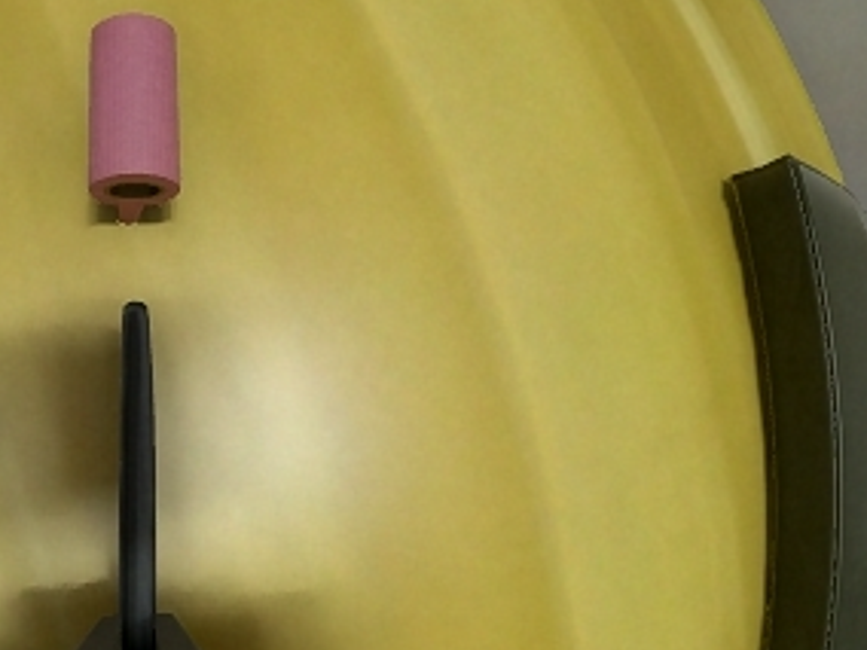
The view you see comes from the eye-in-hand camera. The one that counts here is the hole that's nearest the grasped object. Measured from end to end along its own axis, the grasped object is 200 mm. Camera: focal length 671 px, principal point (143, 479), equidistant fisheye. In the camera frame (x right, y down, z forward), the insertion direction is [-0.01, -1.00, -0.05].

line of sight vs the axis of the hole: 68 degrees
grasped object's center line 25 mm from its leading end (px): (135, 443)
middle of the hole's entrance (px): (134, 190)
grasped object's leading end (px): (135, 301)

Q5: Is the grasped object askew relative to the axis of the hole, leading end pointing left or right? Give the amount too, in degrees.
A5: 1 degree right
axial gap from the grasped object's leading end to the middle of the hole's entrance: 24 mm
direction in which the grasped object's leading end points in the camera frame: [0.00, -1.00, -0.04]

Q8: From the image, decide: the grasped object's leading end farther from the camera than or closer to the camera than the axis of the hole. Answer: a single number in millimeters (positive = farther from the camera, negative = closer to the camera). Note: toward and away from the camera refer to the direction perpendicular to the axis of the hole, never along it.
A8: -8

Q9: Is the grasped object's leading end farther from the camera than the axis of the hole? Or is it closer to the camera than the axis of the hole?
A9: closer
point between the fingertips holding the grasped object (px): (138, 641)
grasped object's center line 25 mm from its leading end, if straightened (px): (137, 443)
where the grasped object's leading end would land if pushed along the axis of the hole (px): (134, 175)
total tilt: 1 degree
